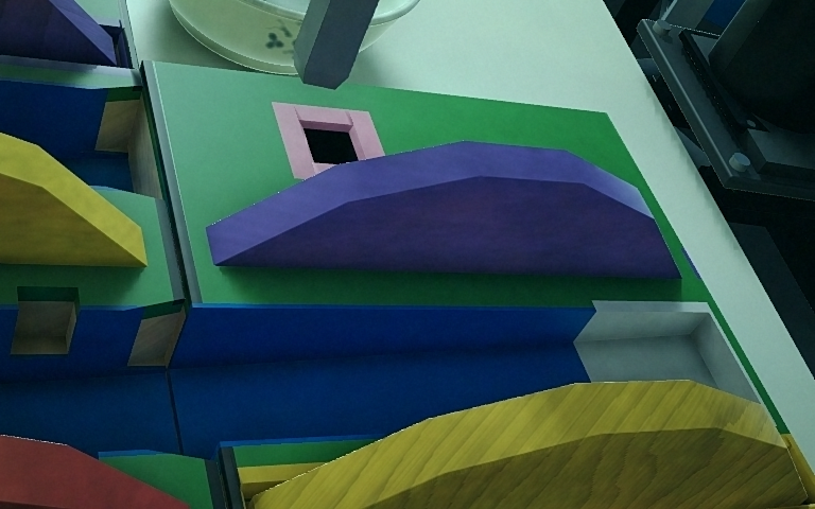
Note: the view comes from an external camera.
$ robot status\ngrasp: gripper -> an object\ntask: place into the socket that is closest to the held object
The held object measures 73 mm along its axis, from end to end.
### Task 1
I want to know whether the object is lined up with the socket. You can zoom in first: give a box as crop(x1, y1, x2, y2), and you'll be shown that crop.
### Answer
crop(130, 0, 420, 290)
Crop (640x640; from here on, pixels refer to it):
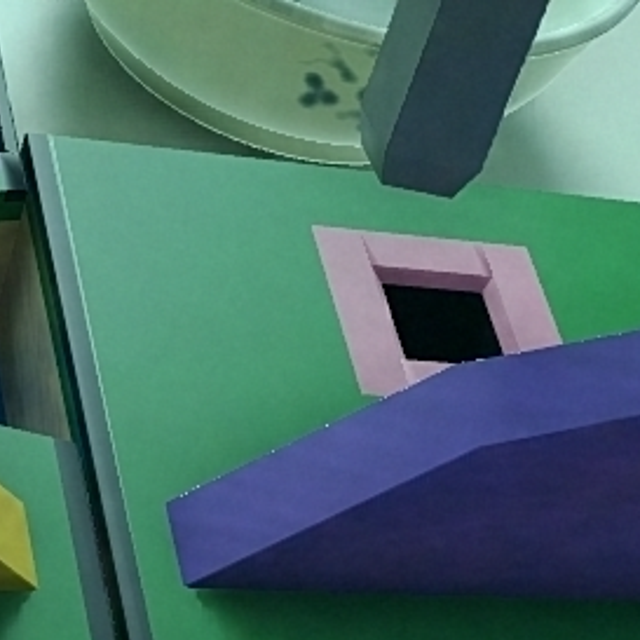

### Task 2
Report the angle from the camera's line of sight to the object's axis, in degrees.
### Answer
67

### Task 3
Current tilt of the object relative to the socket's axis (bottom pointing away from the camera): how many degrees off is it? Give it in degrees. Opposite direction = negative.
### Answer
-12

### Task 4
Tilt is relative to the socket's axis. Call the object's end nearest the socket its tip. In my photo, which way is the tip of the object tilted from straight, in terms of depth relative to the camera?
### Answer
Toward the camera

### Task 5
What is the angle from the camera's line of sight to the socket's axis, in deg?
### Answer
52

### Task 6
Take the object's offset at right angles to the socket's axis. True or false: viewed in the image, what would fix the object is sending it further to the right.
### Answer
True

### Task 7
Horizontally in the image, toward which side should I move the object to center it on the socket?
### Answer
The right.

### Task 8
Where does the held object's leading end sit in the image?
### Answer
(406, 173)

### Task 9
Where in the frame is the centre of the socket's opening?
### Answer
(448, 316)

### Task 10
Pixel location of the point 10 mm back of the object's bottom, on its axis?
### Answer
(441, 81)

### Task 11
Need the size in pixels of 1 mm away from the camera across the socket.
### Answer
6.1

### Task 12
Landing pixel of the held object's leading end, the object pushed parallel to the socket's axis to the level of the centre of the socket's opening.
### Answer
(364, 280)

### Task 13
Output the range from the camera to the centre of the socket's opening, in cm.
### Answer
24.0 cm

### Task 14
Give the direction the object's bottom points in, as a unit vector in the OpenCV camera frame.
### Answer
[-0.37, 0.78, 0.50]

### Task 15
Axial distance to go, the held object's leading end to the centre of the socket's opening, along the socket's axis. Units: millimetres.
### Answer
13.9 mm
